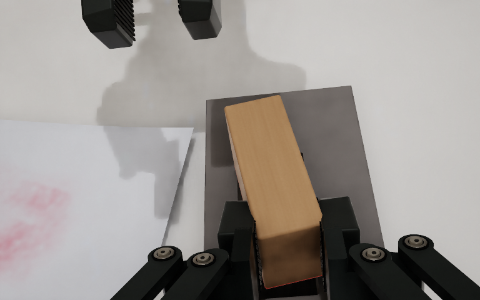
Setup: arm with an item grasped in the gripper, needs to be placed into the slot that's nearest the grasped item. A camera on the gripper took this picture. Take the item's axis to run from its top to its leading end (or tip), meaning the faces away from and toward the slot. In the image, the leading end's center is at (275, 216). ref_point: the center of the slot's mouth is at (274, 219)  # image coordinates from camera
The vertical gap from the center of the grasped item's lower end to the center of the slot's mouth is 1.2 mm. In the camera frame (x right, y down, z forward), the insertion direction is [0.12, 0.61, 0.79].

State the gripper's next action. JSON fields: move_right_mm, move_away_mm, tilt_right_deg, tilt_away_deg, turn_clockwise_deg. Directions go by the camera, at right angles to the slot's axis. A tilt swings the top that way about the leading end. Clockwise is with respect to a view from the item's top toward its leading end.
{"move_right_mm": -0.5, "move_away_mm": -0.3, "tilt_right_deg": -1, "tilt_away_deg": 0, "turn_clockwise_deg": 10}

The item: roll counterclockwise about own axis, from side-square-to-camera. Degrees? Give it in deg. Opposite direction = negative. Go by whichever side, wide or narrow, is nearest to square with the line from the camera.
9

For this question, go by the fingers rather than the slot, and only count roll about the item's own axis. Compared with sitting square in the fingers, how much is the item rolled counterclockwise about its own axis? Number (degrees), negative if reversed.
12

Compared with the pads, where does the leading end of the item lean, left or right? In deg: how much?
0 degrees

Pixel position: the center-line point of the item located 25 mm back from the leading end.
(270, 169)

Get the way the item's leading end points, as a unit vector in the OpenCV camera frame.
[0.10, 0.61, 0.79]

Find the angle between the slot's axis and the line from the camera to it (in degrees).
31 degrees

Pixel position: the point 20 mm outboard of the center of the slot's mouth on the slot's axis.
(269, 183)

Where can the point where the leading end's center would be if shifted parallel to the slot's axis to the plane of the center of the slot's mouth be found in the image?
(275, 218)

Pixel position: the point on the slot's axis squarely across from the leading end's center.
(274, 217)

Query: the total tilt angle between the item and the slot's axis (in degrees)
1 degree
